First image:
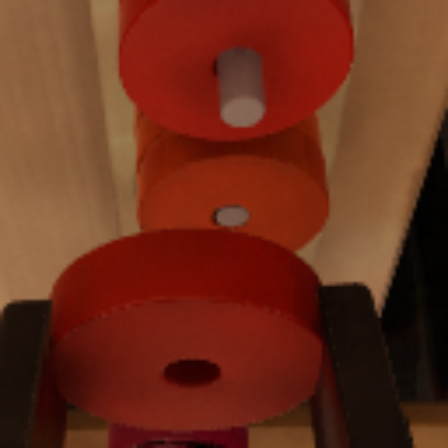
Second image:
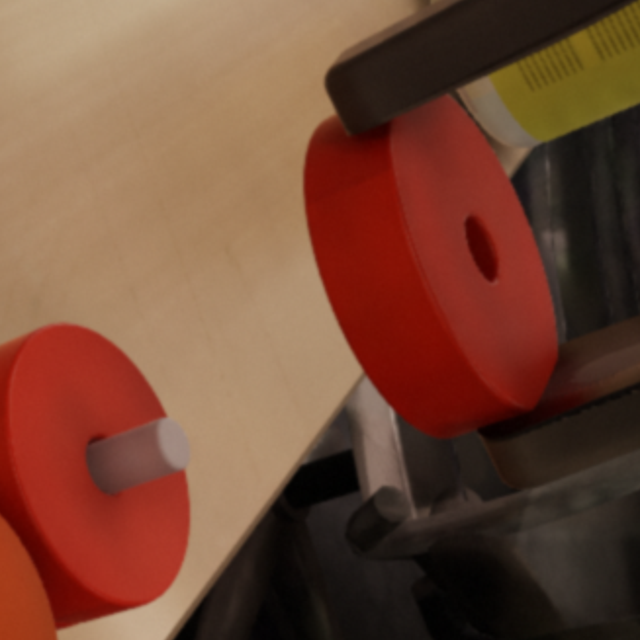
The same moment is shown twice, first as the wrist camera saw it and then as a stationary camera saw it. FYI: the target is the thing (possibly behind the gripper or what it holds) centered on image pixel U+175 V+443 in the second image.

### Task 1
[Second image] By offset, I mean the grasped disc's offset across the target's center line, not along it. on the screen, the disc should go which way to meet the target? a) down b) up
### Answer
a
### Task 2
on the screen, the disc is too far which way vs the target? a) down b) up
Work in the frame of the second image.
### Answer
b
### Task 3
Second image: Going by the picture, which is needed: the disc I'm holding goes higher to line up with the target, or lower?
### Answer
lower
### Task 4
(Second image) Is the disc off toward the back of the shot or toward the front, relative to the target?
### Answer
Toward the front
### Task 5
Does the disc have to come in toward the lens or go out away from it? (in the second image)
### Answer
out
